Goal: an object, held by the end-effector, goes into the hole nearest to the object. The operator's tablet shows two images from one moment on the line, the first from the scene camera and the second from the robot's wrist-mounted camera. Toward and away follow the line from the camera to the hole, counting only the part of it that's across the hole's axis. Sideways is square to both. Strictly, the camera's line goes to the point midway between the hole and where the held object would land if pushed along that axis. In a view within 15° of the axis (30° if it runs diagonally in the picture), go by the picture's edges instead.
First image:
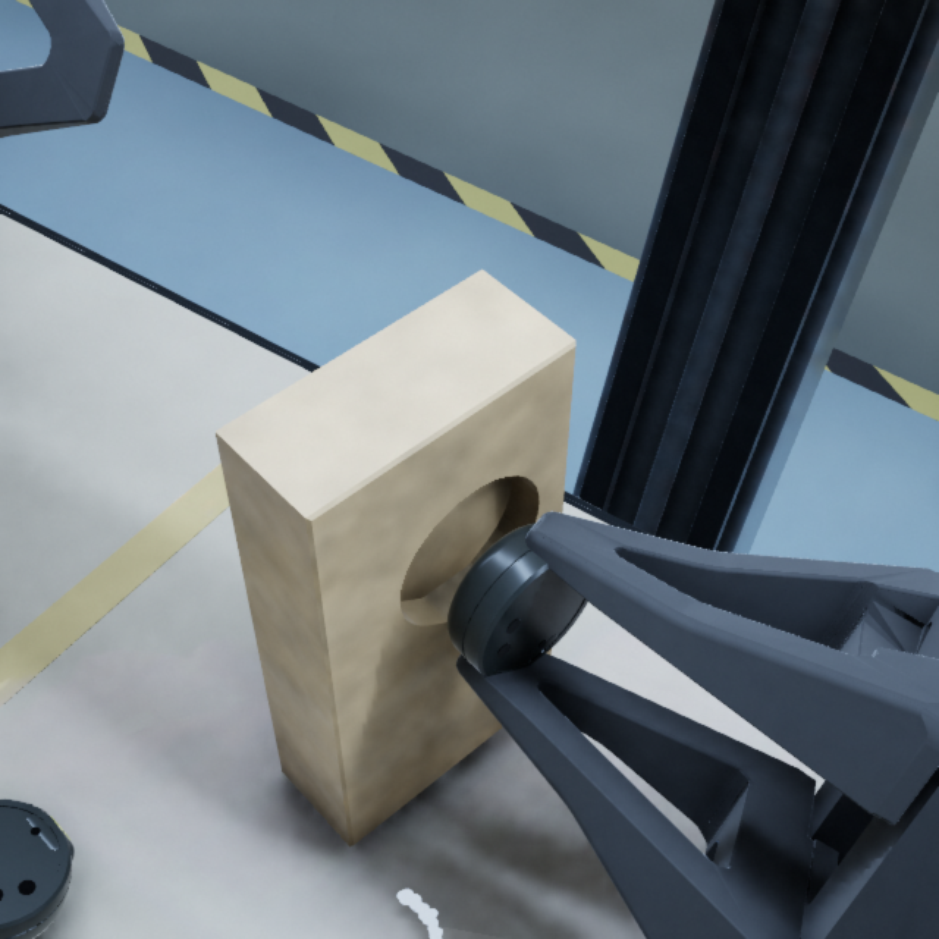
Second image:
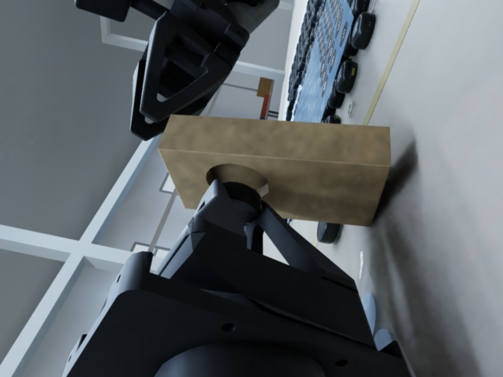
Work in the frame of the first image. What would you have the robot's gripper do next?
It's lined up and straight, so guide it straight in.
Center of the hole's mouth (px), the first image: [471, 553]
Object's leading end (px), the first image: [494, 574]
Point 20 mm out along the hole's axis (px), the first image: [545, 619]
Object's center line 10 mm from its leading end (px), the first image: [531, 608]
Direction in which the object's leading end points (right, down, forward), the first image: [-0.66, -0.58, 0.48]
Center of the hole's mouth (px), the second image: [237, 183]
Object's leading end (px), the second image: [236, 192]
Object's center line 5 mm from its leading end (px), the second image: [234, 200]
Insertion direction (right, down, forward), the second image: [0.17, -0.82, 0.54]
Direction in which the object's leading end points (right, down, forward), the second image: [0.16, -0.83, 0.54]
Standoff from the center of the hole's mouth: 6.3 mm
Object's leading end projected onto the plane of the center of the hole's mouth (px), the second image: [238, 183]
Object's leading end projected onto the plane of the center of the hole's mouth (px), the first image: [472, 554]
